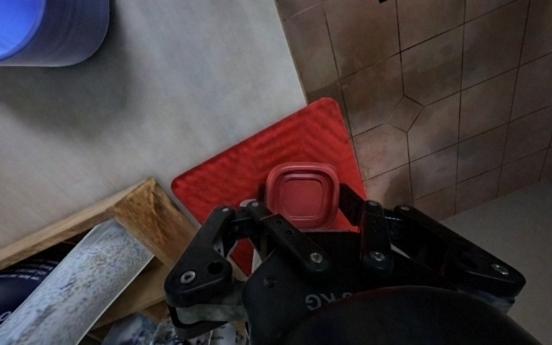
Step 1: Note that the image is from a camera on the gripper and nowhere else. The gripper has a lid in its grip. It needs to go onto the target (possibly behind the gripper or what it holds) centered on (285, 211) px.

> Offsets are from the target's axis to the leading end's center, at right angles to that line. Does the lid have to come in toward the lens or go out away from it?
out
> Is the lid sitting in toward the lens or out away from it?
in
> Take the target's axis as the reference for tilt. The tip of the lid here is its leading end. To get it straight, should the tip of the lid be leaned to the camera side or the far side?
Lean it 15.1° to the camera side.
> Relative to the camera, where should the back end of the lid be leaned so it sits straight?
Away from the camera
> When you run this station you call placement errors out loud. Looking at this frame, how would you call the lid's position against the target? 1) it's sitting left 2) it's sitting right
2
